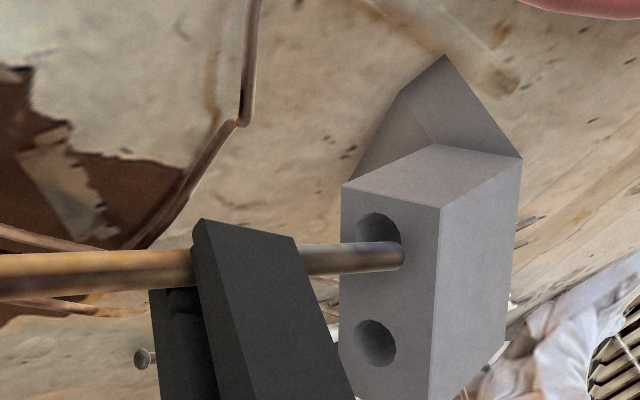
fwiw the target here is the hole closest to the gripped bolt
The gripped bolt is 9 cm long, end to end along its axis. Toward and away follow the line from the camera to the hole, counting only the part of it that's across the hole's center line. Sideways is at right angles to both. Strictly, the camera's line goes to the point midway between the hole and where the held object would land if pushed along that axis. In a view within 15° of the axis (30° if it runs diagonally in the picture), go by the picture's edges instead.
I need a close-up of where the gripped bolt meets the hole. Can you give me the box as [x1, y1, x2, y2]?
[250, 120, 480, 350]
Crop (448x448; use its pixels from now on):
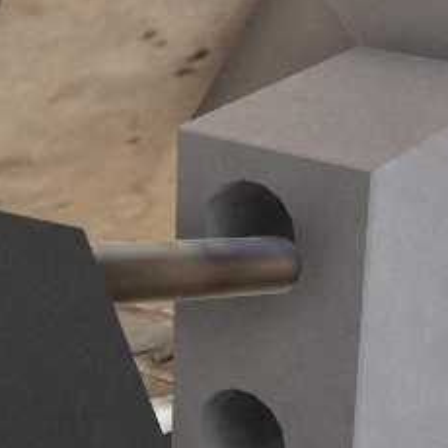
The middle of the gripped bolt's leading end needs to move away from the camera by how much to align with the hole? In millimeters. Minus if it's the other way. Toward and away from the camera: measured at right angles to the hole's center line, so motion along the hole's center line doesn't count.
3
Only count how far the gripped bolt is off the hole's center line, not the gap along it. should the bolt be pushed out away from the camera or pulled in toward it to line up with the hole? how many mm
pushed out away from the camera, 3 mm
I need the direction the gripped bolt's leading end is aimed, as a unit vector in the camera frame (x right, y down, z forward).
[0.70, 0.02, 0.72]
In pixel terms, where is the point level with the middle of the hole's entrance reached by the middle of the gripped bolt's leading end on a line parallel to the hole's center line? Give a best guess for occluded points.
(292, 260)
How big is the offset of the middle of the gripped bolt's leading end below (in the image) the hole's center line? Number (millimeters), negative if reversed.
5
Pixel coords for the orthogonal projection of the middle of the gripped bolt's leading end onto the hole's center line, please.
(242, 234)
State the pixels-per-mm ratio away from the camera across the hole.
7.8
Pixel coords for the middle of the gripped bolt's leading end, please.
(285, 264)
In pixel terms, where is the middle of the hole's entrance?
(249, 230)
